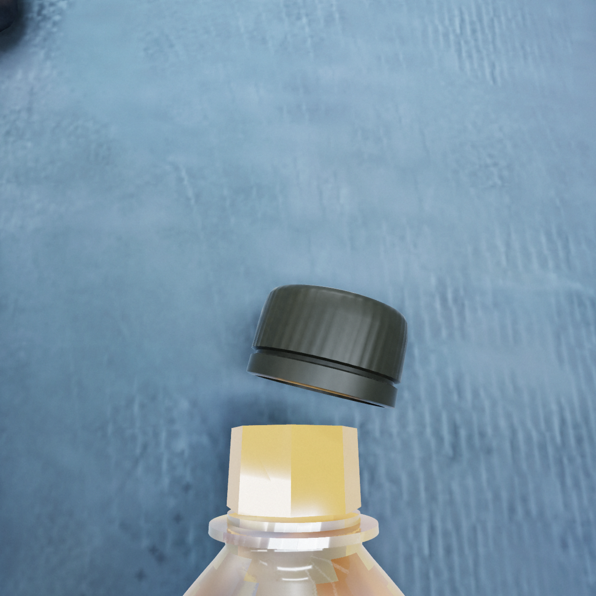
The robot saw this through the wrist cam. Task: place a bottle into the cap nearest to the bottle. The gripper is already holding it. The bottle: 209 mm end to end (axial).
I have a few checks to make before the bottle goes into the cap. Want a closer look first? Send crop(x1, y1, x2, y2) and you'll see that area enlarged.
crop(150, 286, 460, 596)
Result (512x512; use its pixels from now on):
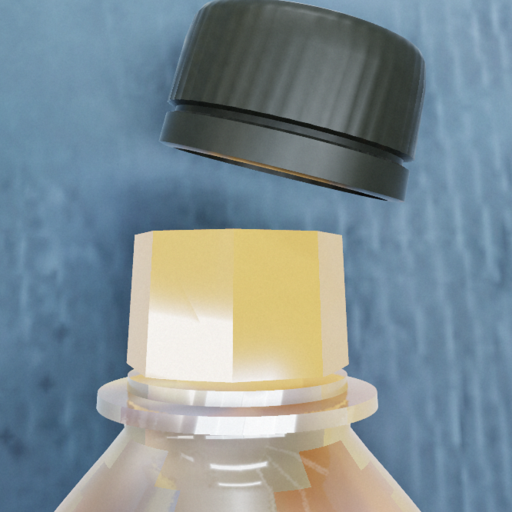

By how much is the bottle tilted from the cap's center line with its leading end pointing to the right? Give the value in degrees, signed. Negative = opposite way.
-14

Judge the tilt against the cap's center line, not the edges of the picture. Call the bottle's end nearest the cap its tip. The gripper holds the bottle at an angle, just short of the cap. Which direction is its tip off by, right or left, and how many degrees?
Left, 14 degrees

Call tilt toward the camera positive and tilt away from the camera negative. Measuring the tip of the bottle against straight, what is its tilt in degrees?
-7°

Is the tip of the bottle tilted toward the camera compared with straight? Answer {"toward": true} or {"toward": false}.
{"toward": false}

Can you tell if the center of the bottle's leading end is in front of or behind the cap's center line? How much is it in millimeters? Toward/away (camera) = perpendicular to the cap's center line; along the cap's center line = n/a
Can't tell exactly from this view: probably between 11.0 mm in front and 6.0 mm behind. A closer look or another angle would help.
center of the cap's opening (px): (278, 173)
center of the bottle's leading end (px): (237, 234)
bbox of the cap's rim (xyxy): [173, 146, 388, 200]
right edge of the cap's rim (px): (387, 200)
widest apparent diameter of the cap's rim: 222 px
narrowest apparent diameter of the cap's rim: 6 px
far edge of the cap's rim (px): (276, 175)
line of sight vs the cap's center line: 89°
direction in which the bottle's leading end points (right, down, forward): [0.00, -0.93, 0.37]
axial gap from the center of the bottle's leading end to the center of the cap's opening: 7.8 mm
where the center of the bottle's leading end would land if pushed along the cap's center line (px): (253, 167)
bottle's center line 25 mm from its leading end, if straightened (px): (182, 472)
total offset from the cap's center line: 3.6 mm
